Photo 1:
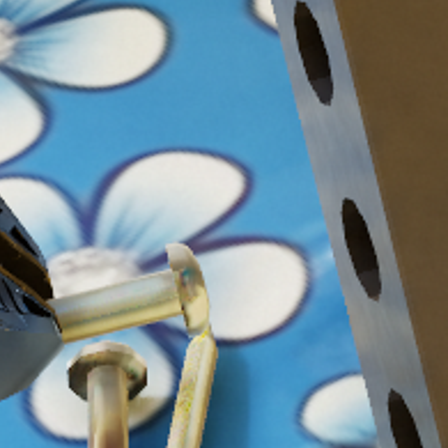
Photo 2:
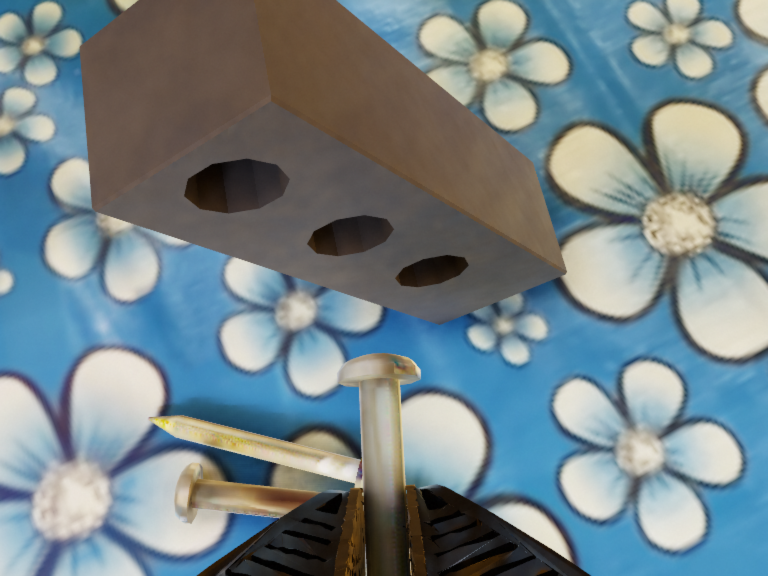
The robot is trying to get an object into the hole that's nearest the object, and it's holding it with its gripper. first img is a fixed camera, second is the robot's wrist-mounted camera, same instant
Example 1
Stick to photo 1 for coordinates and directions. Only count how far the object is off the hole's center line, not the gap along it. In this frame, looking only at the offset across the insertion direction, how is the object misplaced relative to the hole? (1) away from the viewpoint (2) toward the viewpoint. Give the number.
2
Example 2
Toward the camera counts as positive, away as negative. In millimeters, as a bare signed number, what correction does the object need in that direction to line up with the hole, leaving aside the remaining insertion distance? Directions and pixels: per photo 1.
-2
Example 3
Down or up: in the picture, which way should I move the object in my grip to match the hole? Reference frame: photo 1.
down
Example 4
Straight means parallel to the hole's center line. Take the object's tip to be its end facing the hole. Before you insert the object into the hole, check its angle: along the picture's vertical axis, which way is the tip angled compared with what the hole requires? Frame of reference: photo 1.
Down
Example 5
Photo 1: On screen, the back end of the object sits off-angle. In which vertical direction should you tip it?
Down
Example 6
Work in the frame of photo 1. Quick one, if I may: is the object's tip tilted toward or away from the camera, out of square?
Toward
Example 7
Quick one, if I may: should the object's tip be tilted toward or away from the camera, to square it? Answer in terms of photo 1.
Away
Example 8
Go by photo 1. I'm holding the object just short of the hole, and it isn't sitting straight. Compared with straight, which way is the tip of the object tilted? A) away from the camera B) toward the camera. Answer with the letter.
B
